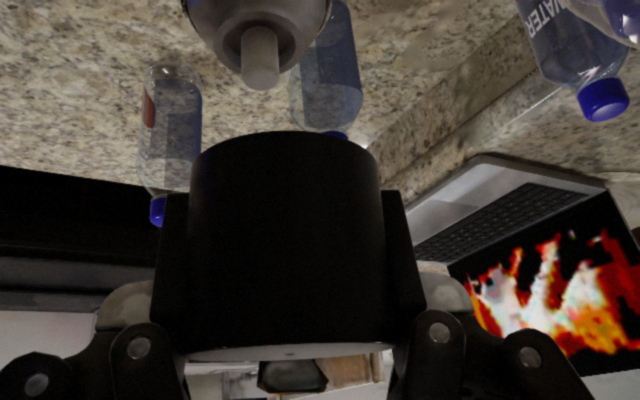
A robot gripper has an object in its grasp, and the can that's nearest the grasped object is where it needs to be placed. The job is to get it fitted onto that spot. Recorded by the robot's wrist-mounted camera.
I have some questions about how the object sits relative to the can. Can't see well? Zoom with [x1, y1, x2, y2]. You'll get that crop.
[140, 20, 470, 350]
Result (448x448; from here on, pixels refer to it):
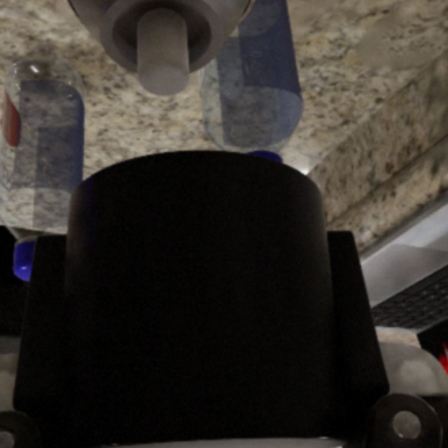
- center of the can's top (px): (164, 82)
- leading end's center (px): (197, 212)
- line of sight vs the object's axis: 65.1°
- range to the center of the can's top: 15.7 cm
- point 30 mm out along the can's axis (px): (169, 193)
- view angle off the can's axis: 50.2°
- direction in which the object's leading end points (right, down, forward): [-0.05, -0.93, 0.37]
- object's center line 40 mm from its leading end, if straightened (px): (210, 407)
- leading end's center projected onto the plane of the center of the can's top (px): (188, 72)
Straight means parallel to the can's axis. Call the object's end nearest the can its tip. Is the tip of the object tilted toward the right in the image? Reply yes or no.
yes
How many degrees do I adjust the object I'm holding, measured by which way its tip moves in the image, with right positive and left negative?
-1.8°
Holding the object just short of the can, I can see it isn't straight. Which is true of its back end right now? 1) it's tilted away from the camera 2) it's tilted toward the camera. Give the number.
1
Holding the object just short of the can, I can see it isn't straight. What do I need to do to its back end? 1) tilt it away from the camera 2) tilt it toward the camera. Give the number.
2
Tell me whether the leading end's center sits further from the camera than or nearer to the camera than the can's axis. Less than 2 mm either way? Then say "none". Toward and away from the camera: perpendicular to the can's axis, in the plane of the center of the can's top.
nearer
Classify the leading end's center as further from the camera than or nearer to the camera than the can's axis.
nearer
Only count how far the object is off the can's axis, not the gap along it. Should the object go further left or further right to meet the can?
left
